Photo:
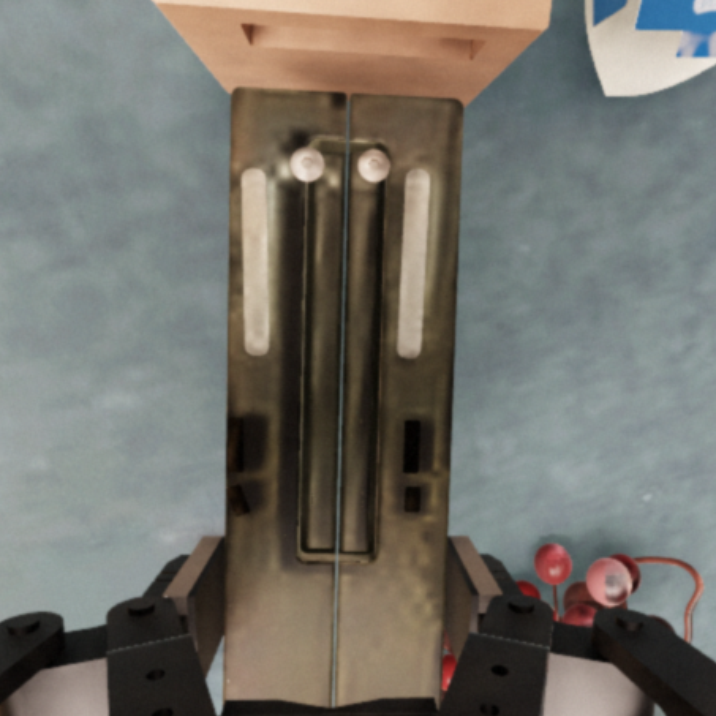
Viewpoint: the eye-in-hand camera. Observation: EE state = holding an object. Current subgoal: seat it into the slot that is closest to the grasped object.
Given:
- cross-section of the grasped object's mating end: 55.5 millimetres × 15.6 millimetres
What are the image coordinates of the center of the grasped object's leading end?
[348, 107]
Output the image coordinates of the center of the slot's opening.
[363, 43]
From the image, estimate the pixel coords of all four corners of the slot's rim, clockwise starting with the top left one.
[239, 23], [487, 40], [471, 60], [250, 45]
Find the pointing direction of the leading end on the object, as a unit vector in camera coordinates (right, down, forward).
[0.03, -1.00, -0.06]
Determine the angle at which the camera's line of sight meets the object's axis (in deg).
64
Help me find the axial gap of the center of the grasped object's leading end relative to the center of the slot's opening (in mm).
14
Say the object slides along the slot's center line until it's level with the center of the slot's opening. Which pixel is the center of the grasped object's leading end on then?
[350, 42]
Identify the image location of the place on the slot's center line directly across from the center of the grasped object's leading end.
[361, 108]
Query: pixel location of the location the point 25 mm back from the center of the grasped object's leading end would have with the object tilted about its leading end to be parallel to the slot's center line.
[345, 214]
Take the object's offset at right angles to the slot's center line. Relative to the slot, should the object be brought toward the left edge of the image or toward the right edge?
It should be brought toward the right edge.
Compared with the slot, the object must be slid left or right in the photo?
Right
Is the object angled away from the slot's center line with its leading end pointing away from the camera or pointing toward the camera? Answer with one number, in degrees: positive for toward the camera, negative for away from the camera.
-16
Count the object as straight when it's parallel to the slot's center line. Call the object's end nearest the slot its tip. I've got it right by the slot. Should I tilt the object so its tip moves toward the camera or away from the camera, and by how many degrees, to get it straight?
Tip toward the camera, 16°
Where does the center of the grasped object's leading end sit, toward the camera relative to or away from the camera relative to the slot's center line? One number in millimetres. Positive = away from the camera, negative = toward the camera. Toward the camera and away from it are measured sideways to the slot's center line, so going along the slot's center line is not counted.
0
